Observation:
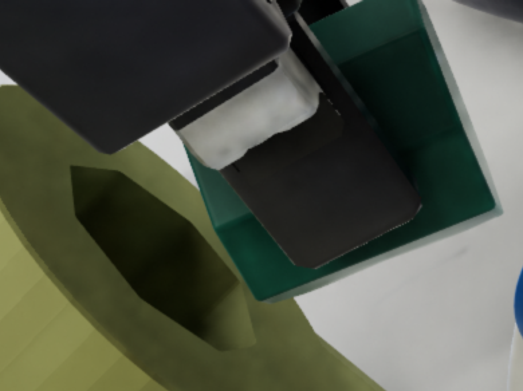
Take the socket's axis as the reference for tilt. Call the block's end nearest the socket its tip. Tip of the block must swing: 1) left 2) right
2
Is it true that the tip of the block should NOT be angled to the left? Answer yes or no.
yes
